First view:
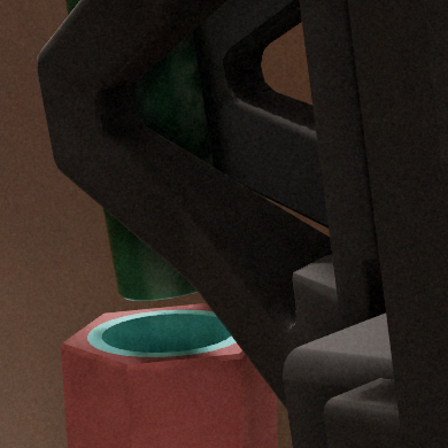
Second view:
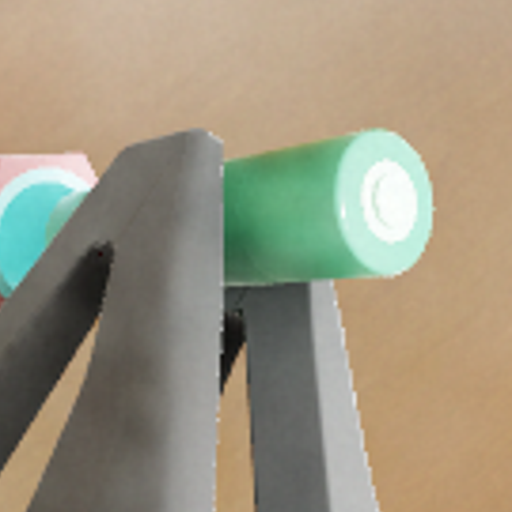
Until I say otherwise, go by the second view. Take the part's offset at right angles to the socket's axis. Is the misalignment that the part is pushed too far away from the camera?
Yes
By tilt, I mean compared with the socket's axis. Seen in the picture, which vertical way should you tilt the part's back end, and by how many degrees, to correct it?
Down, 8°
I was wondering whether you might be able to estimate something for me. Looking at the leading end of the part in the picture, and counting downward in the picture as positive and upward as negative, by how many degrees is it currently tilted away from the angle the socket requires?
+8°
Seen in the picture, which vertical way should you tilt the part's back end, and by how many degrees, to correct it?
Down, 8°
